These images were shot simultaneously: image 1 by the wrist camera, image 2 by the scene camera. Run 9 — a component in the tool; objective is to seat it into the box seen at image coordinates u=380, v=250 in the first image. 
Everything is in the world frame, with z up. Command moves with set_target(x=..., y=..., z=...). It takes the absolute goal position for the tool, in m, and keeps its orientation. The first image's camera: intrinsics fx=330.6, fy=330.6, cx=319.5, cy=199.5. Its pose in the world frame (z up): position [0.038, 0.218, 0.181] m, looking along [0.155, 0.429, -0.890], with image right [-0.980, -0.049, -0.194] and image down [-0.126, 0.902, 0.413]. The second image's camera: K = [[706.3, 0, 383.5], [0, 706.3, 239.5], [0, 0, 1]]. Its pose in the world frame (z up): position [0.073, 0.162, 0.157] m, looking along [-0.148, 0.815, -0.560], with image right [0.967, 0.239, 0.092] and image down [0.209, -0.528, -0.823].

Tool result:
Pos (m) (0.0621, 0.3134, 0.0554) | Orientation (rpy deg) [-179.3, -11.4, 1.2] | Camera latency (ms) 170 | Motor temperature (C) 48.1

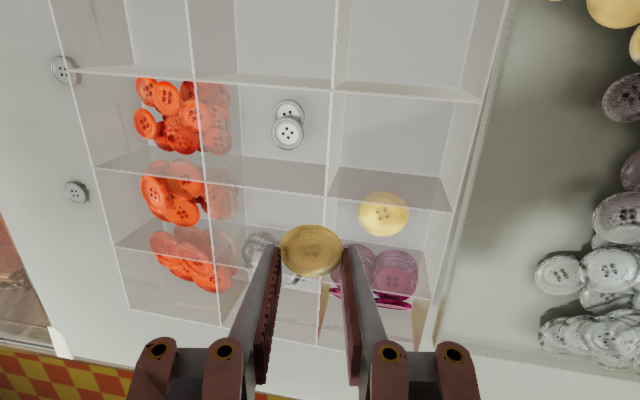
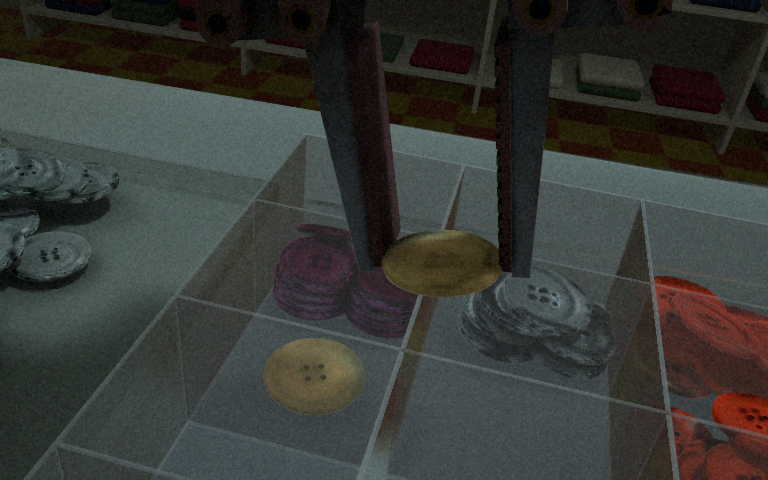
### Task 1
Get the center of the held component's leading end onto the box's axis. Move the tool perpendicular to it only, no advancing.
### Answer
set_target(x=0.0302, y=0.3133, z=0.0554)
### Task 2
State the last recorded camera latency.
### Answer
170 ms
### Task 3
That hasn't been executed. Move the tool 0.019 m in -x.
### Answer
set_target(x=0.0431, y=0.3134, z=0.0554)
